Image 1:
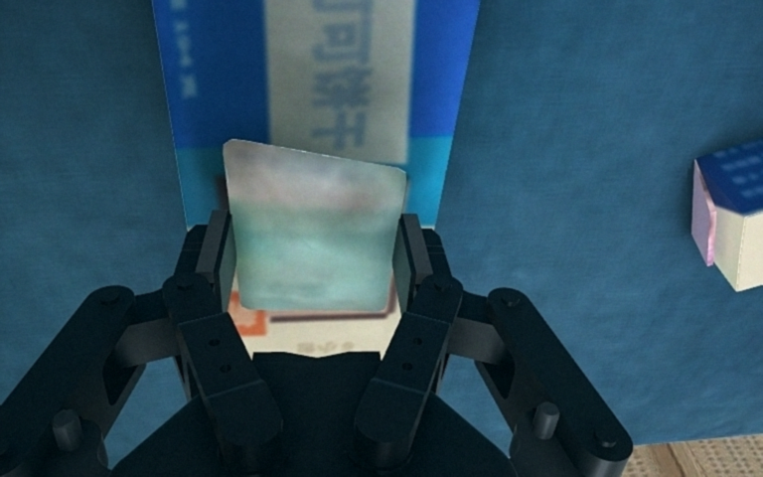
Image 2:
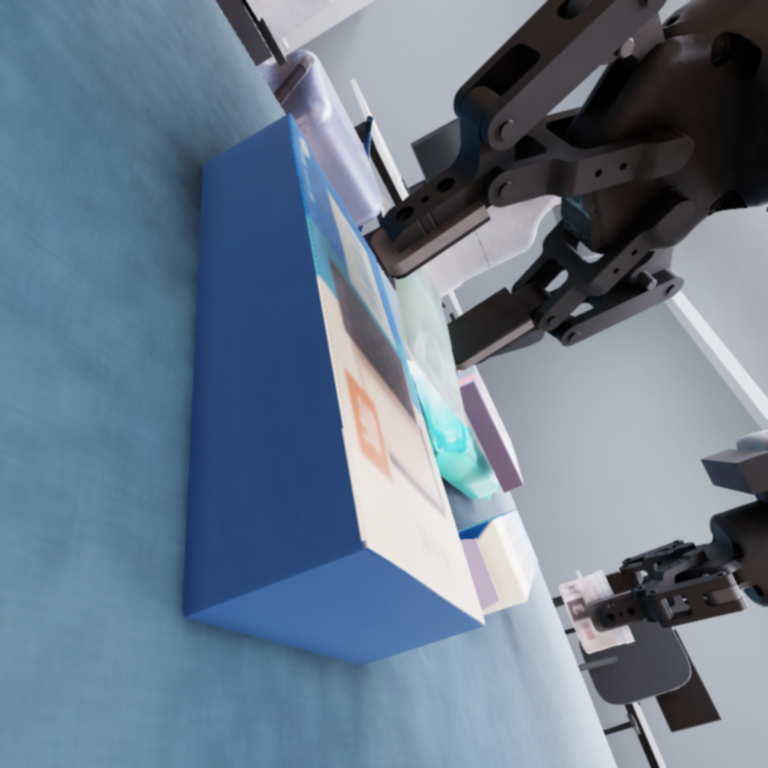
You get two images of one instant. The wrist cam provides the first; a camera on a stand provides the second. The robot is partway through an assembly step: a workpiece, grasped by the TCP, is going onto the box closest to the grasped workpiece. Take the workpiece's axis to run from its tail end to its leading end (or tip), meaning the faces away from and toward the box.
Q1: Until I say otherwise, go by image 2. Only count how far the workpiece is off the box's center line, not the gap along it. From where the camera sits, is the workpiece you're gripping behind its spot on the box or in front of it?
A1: In front
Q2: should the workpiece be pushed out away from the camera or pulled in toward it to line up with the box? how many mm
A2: pushed out away from the camera, 1 mm
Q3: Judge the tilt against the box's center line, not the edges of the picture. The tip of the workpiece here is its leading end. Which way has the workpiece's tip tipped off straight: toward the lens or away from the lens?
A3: Away from the lens, by 7°.
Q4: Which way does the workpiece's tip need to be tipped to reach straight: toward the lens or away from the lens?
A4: Toward the lens, by 7°.
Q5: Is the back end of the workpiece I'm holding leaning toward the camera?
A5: Yes.
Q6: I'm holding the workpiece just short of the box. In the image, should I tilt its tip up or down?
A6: Down
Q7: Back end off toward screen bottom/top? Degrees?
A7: Toward screen bottom, 2°
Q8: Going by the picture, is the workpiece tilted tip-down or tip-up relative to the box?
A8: tip-up
